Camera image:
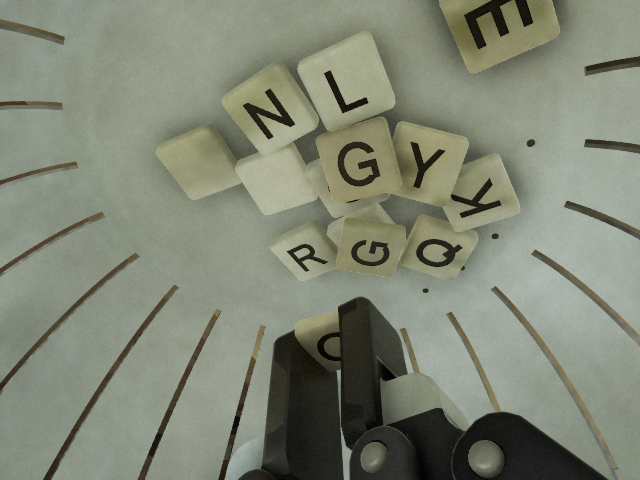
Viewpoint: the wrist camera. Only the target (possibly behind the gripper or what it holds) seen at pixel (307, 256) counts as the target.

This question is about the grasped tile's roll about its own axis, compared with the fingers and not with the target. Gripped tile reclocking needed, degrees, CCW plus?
+13°

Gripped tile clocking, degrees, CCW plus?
-13°

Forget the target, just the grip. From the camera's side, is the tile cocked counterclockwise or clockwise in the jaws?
clockwise

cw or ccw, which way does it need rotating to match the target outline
ccw

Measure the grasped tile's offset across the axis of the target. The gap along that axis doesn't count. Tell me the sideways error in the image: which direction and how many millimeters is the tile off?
Right, 12.5 mm

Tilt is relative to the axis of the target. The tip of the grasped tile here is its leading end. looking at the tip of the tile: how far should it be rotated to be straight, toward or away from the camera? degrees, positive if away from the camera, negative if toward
-7°

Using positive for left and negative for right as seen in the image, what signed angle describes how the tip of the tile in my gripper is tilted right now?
5°
